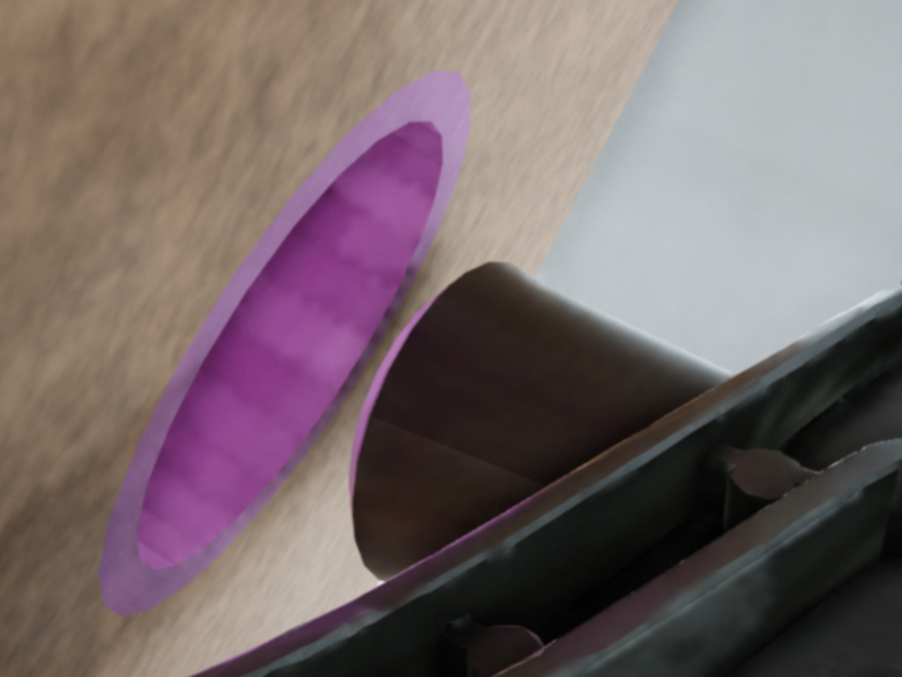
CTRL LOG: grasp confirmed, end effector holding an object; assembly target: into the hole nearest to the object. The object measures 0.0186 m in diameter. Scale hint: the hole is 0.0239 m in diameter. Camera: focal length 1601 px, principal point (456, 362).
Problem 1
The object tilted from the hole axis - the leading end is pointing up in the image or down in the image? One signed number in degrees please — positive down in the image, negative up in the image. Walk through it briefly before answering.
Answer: Leading end at (422, 411)
10 mm back along its center line: (579, 475)
If it were straight, that would be at (575, 509)
The difference has a component of 29.4 px up in the image
At about 18.75 px/mm, that's 29.4 / 18.75 = 1.6 mm
Its back end leans asin(1.6 / 10) = 9° that way, so its leading end points down in the image
=> 9
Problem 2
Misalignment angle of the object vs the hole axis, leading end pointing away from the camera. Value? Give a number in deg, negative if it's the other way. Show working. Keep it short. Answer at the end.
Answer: If it were straight, the object would be seen about 81° from end-on
It's seen about 63° from end-on
Its back end leans 81 - 63 = 18° closer to the camera, so its leading end points farther from the camera
=> 18
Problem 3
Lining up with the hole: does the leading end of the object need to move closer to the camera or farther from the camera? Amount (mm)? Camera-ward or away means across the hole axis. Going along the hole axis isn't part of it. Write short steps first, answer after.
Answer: Leading end at (422, 411), hole at (300, 348)
Gap along the axis ≈ 3.9 mm
Pushed straight in, it lands at (363, 374)
Its miss has a component of 67.1 px farther from the camera
Scale that way ≈ 4.39 px/mm
Offset = 67.1 / 4.39 = 15.3 mm
=> 15.3 mm closer
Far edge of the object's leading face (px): (480, 440)
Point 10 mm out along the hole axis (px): (481, 464)
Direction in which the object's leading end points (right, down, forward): [-0.84, -0.32, 0.44]
